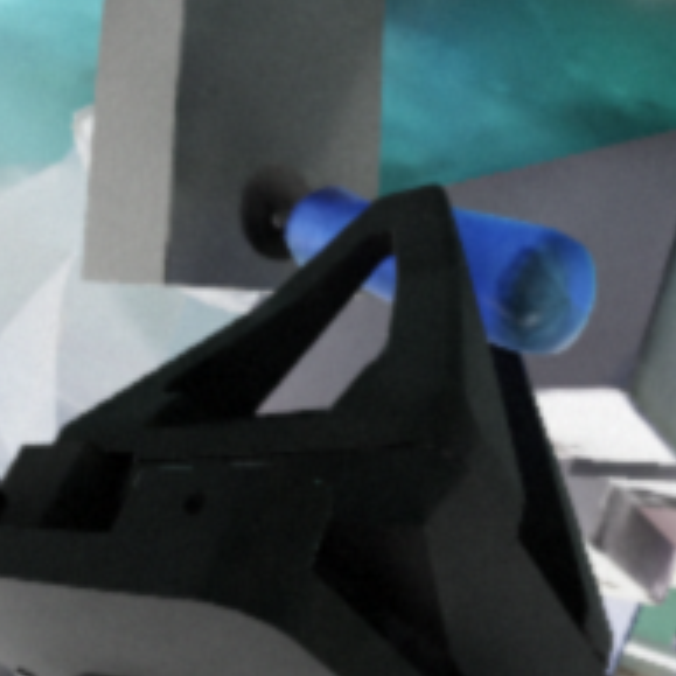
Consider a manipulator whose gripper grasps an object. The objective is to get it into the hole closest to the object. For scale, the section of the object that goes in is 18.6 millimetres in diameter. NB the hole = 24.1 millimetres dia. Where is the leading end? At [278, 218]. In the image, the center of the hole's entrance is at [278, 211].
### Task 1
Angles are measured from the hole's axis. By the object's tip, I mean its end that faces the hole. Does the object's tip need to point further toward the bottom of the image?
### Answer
Yes
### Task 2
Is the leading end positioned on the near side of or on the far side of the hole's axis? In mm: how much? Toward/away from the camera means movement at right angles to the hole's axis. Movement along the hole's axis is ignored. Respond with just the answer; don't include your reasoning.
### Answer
2 mm to the near side
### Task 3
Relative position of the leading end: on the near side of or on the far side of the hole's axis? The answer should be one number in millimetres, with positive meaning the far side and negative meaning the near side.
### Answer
-2
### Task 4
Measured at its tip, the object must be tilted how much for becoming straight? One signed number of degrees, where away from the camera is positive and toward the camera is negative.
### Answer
-9.5°
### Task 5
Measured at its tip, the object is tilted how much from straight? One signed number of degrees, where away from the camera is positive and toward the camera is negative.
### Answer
+9.5°
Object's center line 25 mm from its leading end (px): [341, 235]
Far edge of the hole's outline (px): [314, 209]
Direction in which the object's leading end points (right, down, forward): [-0.49, -0.17, 0.86]
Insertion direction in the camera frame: [-0.63, 0.01, 0.78]
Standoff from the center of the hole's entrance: 3 mm
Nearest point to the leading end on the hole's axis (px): [285, 210]
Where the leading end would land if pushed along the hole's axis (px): [271, 218]
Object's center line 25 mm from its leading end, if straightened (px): [355, 215]
